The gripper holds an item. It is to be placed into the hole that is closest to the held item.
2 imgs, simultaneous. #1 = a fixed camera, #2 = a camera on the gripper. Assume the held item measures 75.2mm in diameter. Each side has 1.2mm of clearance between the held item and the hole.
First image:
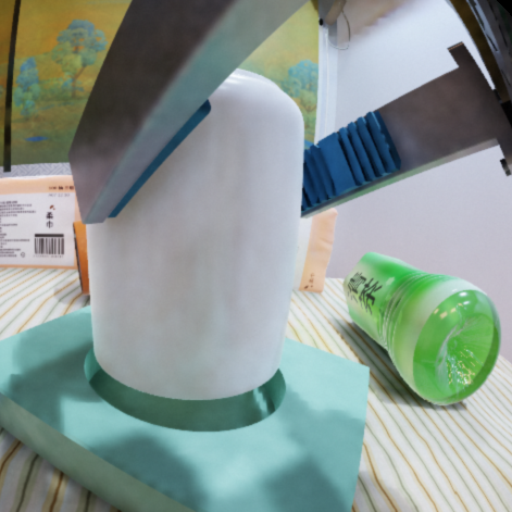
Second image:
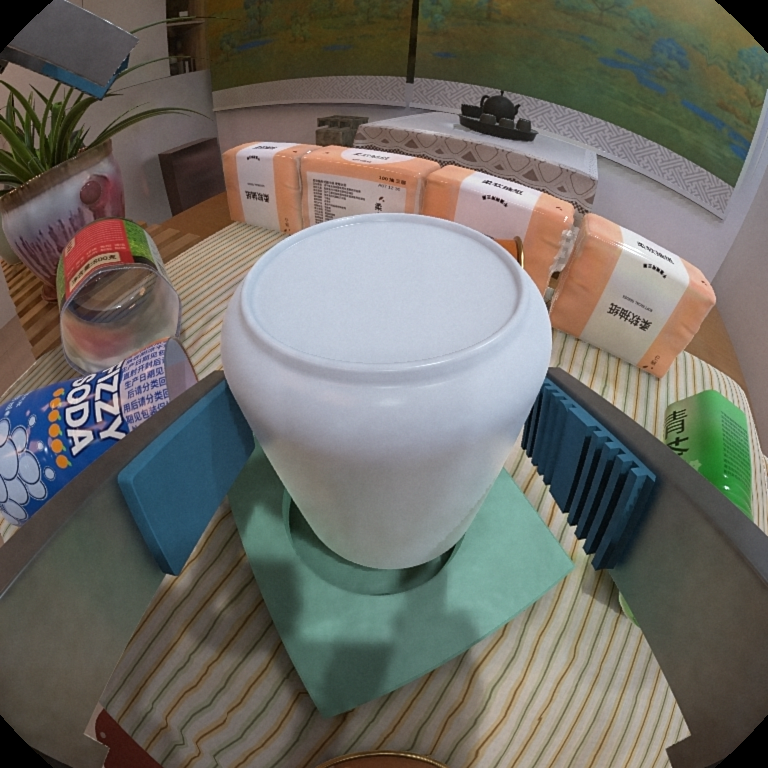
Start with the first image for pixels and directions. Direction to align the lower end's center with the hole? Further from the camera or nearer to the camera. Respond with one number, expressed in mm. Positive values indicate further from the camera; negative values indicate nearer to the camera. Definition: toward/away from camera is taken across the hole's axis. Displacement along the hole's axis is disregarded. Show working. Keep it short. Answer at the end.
The first image: lower end at (187,344), hole at (186,365)
The second image: lower end at (390,480), hole at (376,502)
Let g be the gap along the axis, d the offset away from the first image's camera, and s the offset to the right in the first image
s ≈ -0.7 mm
In the first image it looks 8.1 mm out along the axis: 0.87 g + 0.49 d = 8.1
In the second image it looks 9.6 mm out along the axis: 0.35 g + 0.79 d - 0.5 s = 9.6
Solving: g = 3.6 mm, d = 10.1 mm
Final answer: -10.1
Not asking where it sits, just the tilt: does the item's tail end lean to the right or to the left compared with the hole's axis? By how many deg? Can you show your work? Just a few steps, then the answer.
Lower end at (187,344)
50 mm back along its center line: (192,219)
If it were straight, that would be at (203,219)
The difference has a component of 10.3 px to the left
At about 2.83 px/mm, that's 10.3 / 2.83 = 3.6 mm
Its tail end leans asin(3.6 / 50) = 4° that way, so its lower end points to the right
Final answer: 4° left
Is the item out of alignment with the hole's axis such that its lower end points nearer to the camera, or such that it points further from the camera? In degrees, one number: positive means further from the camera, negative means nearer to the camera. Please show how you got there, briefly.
If it were straight, the item would be seen about 64° from end-on
It's seen about 62° from end-on
Its tail end leans 64 - 62 = 2° nearer to the camera, so its lower end points further from the camera
Final answer: 2
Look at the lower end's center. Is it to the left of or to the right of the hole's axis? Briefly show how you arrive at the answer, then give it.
Lower end at (187,344), hole at (186,365)
Gap along the axis ≈ 3.7 mm
Pushed straight in, it lands at (186,352)
Its miss has a component of 1.8 px to the left
Scale that way ≈ 2.52 px/mm
Offset = 1.8 / 2.52 = 0.7 mm
Final answer: left
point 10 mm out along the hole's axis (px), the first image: (190,341)
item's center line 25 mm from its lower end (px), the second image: (389,450)
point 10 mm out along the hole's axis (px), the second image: (377,493)
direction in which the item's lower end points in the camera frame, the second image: [0.03, 0.65, 0.76]
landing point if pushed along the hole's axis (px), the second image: (389,483)
